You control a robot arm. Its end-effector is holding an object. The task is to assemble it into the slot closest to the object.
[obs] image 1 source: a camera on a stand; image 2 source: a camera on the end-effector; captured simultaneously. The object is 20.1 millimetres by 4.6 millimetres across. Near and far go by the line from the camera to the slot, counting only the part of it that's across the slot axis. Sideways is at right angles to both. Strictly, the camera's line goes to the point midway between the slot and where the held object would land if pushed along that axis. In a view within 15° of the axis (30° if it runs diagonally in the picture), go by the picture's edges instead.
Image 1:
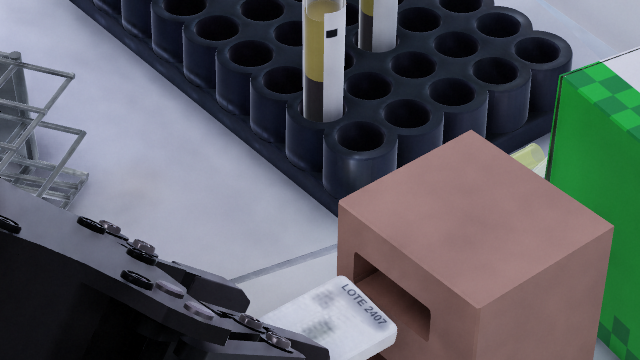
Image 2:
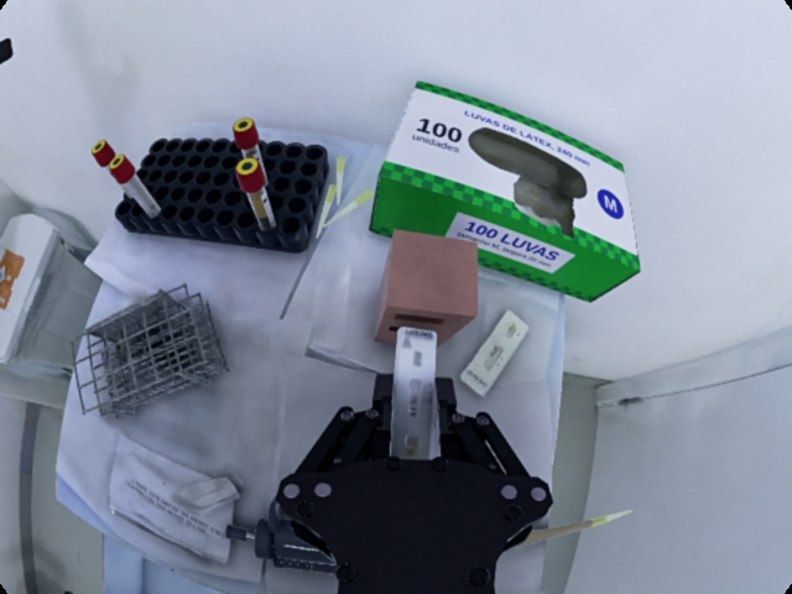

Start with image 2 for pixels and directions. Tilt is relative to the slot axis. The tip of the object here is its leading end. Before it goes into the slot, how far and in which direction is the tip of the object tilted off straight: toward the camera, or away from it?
2° away from the camera
